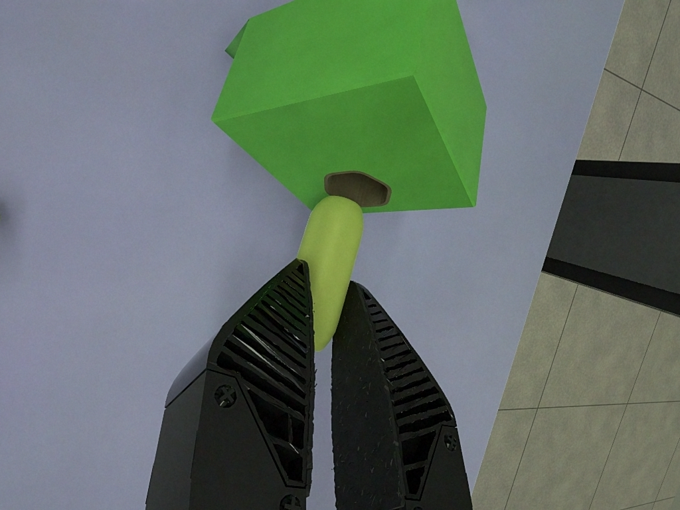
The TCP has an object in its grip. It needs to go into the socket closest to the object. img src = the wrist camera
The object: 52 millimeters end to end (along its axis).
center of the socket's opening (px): (357, 190)
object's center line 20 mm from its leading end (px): (327, 255)
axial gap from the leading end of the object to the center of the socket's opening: 5 mm
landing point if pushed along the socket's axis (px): (345, 190)
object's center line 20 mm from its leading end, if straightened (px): (331, 254)
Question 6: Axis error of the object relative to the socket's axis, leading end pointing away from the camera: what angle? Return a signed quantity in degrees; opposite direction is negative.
-6
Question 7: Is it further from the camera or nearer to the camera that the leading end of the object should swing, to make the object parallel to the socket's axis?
further
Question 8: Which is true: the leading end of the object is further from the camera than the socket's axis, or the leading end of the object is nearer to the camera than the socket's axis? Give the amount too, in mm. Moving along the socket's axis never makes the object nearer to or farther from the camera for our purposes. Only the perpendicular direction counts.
2 mm further
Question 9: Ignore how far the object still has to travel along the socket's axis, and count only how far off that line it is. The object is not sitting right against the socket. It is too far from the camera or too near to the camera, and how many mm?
Too far from the camera, by 2 mm.
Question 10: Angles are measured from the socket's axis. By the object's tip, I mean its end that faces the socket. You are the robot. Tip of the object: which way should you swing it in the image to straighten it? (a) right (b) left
b
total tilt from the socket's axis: 7 degrees
